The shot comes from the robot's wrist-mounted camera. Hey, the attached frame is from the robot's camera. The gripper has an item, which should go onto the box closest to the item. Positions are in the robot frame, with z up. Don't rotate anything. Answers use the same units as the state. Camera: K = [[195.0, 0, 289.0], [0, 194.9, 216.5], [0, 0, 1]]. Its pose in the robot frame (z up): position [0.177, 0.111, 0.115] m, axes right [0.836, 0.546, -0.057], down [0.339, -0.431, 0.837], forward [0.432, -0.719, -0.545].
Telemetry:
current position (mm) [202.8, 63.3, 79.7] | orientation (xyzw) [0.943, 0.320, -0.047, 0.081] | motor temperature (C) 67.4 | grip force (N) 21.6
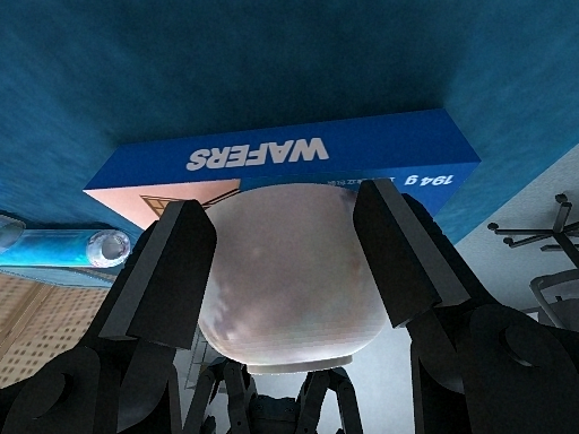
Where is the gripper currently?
[202.8, 63.3, 79.7]
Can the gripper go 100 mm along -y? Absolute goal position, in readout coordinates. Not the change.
[202.8, -36.7, 79.7]
